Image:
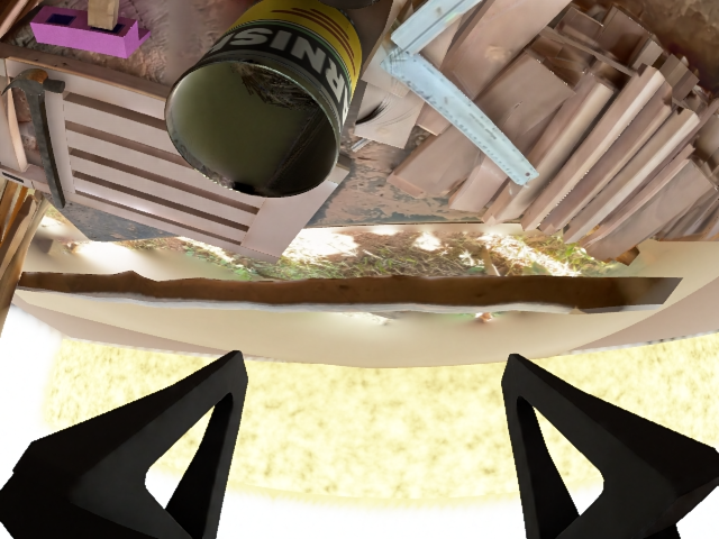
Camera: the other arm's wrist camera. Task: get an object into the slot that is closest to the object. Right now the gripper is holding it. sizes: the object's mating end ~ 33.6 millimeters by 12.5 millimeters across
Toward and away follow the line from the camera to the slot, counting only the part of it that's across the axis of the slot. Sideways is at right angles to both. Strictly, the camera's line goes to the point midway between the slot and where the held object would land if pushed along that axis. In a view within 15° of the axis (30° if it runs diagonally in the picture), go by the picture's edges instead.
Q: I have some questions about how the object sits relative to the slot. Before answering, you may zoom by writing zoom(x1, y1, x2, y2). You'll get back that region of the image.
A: zoom(40, 0, 160, 120)
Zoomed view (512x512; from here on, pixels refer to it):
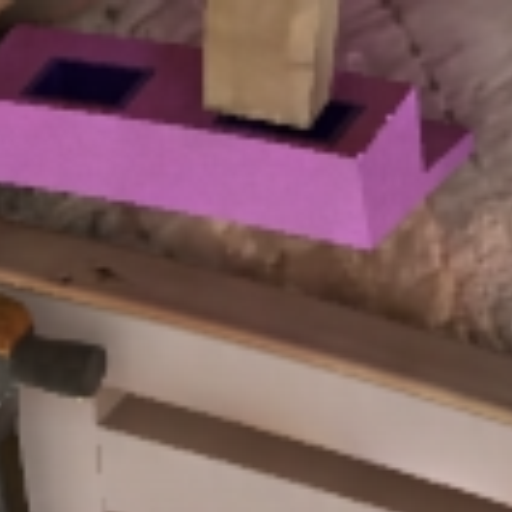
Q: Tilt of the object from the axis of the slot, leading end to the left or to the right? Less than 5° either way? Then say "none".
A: left
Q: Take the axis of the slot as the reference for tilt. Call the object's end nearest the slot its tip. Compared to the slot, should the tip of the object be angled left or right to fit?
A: Right.
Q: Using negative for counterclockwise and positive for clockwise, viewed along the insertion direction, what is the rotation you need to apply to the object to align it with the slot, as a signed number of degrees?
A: +6.1°
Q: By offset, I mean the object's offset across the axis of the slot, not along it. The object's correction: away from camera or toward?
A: Toward the camera.
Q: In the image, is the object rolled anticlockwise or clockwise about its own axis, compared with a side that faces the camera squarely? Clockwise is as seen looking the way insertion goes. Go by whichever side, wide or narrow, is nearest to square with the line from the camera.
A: clockwise
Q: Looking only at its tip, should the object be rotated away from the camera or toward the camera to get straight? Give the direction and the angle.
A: Toward the camera, 7.2°
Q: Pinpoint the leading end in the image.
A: (266, 105)
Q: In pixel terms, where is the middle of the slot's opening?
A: (288, 114)
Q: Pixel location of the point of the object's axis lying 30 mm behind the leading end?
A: (269, 32)
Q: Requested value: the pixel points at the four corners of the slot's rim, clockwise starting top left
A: (252, 88), (354, 106), (327, 141), (224, 122)
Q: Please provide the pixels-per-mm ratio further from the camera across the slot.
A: 2.2
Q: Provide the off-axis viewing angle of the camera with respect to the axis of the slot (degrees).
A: 48.2°
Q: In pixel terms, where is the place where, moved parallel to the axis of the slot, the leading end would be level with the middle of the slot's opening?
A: (268, 113)
